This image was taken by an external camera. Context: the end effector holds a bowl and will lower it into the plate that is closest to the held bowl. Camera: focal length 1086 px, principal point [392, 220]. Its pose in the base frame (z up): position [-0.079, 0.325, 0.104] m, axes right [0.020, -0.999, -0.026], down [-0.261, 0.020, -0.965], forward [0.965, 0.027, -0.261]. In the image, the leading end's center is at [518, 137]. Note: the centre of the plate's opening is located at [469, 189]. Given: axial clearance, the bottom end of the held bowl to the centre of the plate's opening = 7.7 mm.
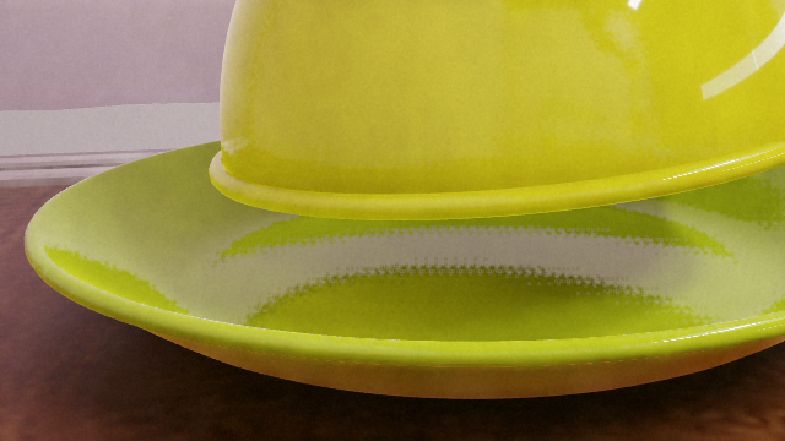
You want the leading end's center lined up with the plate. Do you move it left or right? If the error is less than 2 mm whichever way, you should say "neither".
Left

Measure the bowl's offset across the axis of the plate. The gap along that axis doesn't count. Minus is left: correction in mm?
-9 mm

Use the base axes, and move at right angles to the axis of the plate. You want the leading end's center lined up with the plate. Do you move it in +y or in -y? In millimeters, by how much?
+y, 10 mm

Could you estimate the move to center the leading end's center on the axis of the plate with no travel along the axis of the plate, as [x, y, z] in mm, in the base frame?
[-8.6, 9.6, 0.0]

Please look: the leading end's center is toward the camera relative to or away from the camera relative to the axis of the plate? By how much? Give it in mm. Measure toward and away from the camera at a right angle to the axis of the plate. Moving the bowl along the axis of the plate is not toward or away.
Away, 9 mm

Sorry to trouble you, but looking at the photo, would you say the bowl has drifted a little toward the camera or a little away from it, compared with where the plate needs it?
away

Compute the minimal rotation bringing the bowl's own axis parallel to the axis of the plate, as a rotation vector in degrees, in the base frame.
[5, 0, 0]

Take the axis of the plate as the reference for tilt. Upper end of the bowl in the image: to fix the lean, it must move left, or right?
right

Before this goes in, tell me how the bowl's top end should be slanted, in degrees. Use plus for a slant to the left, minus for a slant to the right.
-5°

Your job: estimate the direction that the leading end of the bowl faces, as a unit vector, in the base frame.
[-0.01, -0.09, -1.00]

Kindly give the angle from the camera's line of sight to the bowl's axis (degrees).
79°

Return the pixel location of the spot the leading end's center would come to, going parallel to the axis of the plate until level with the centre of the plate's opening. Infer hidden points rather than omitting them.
[518, 177]
